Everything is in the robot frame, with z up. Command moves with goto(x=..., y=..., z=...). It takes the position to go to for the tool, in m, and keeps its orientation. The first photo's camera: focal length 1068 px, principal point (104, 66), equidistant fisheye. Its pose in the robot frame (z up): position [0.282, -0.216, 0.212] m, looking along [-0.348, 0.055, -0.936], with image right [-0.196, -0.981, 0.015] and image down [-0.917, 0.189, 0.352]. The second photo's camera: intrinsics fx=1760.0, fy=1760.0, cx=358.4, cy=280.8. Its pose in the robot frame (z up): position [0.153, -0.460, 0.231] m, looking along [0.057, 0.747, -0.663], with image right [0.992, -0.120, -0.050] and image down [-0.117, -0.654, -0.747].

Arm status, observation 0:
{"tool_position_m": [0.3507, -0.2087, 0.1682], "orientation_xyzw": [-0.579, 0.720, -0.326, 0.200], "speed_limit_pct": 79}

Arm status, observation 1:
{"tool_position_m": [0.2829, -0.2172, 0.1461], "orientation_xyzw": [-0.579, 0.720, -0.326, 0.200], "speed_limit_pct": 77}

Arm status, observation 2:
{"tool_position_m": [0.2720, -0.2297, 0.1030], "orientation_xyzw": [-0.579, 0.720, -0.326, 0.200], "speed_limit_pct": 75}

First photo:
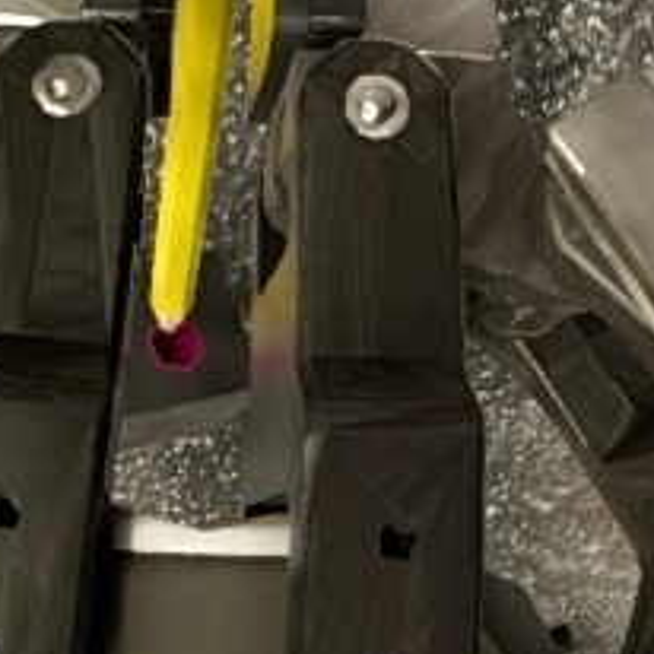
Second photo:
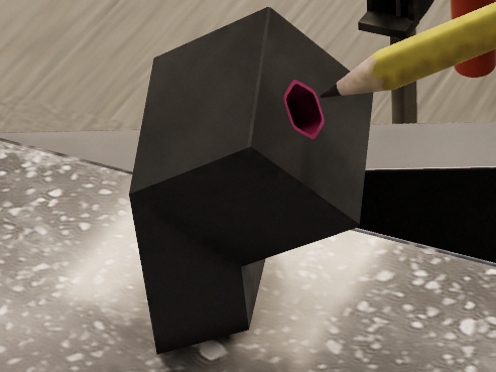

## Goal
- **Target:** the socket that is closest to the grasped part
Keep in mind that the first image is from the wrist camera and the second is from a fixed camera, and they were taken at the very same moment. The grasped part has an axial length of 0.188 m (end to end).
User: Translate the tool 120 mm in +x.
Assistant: goto(x=0.3920, y=-0.2297, z=0.1030)
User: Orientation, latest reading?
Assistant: [-0.579, 0.720, -0.326, 0.200]
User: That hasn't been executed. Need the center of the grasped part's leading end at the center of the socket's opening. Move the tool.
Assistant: goto(x=0.2689, y=-0.2309, z=0.1015)
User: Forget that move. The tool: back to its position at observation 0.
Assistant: goto(x=0.3507, y=-0.2087, z=0.1682)
